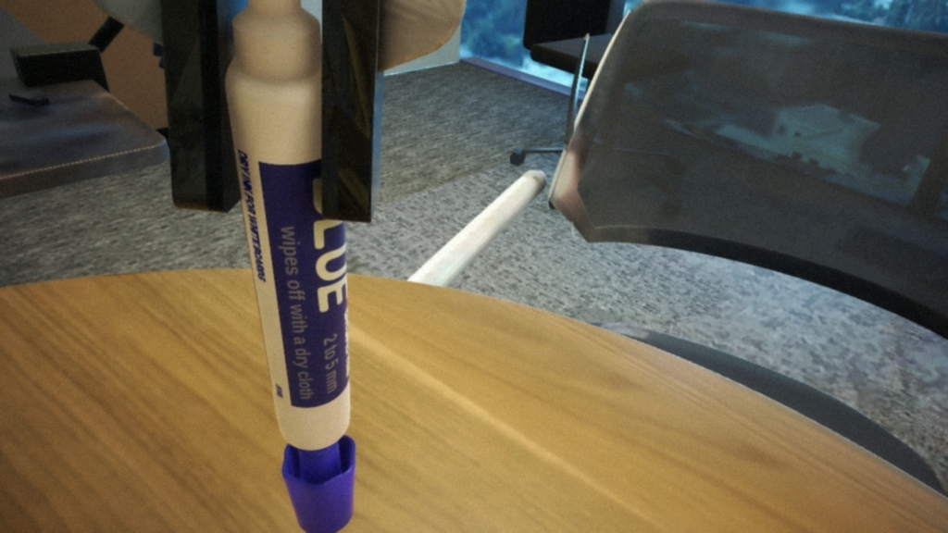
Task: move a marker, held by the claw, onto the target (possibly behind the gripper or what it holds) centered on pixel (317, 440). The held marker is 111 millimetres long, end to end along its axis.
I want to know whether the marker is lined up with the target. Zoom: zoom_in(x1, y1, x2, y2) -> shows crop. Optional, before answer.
zoom_in(230, 300, 450, 520)
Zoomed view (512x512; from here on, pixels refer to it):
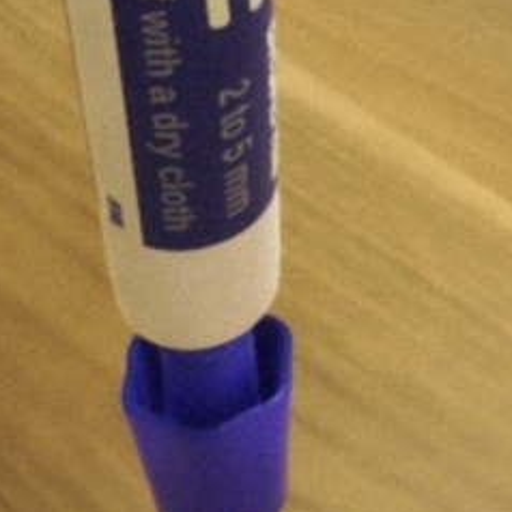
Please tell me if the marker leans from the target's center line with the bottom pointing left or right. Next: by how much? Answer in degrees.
0°
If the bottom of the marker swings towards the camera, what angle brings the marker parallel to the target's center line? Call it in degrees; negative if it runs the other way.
10
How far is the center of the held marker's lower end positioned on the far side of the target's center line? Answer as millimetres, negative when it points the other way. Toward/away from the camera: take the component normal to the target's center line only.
-0.3
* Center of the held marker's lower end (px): (197,280)
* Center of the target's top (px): (204,327)
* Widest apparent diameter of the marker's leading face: 167 px
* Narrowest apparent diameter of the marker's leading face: 134 px
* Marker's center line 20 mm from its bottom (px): (186,161)
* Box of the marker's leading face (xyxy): [115, 214, 279, 351]
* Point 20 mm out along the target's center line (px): (190,192)
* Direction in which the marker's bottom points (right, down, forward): [-0.12, 0.74, 0.66]
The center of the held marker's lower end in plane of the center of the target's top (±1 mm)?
No
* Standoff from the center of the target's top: 7.8 mm
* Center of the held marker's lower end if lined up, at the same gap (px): (199,277)
